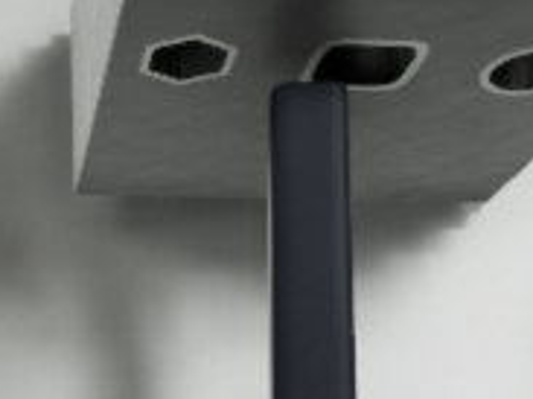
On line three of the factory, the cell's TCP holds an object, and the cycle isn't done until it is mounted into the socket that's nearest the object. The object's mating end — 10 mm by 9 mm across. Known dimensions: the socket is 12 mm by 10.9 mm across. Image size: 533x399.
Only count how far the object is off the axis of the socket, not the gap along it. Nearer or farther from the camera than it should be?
nearer
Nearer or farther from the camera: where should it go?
farther
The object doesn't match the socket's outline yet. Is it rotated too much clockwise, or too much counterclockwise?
It's rotated too much counterclockwise.
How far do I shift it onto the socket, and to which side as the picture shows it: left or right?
7.2 mm to the right
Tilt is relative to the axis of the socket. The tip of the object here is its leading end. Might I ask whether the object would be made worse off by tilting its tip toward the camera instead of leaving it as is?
Yes
